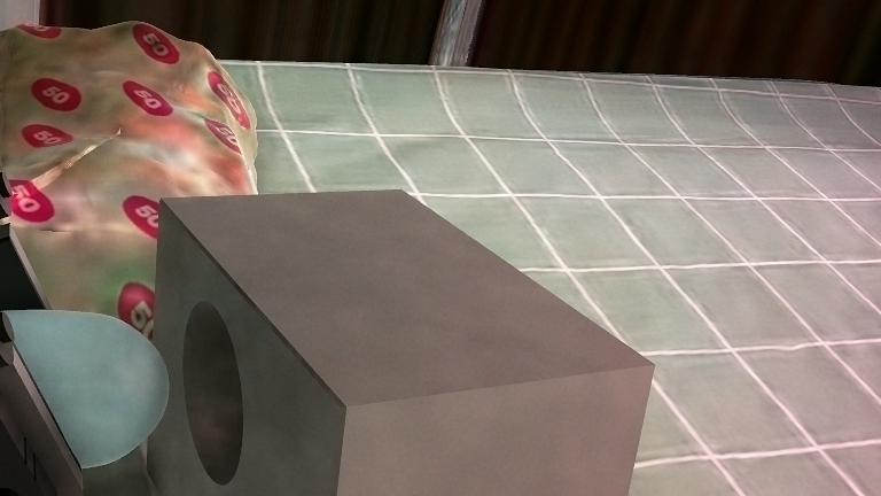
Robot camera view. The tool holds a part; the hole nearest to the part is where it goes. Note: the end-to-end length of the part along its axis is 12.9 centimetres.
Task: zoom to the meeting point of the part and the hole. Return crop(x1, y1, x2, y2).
crop(0, 96, 400, 496)
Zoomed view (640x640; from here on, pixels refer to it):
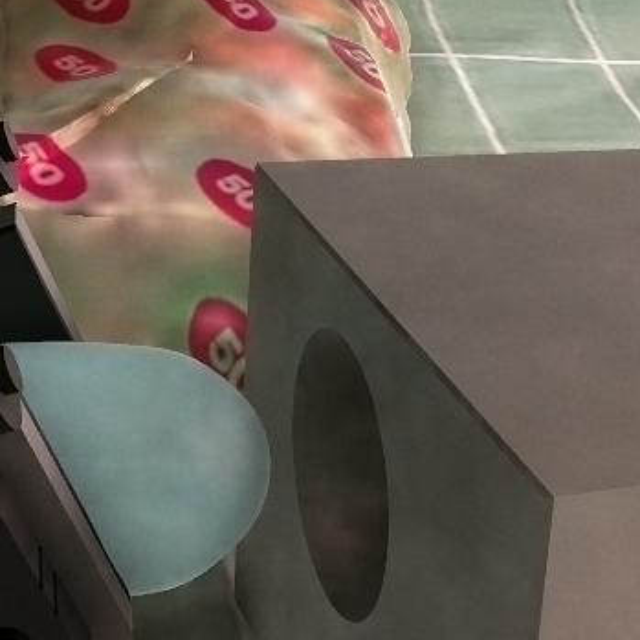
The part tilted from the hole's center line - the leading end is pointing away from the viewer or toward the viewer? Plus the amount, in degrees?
Toward, 7°
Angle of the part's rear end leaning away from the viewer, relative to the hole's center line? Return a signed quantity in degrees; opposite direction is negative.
7
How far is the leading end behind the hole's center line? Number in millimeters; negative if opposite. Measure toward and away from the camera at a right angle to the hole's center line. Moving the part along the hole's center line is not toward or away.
7
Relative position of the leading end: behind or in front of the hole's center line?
Behind
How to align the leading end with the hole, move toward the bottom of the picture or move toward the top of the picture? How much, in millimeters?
Down, 2 mm
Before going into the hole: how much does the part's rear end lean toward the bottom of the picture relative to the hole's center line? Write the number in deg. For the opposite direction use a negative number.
-5
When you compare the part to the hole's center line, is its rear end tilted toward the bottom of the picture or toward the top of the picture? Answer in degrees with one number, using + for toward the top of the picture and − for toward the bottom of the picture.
5
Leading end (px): (269, 464)
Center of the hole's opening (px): (337, 474)
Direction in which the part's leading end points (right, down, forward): [0.93, 0.02, 0.38]
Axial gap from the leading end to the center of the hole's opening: 6 mm
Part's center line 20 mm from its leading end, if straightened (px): (104, 484)
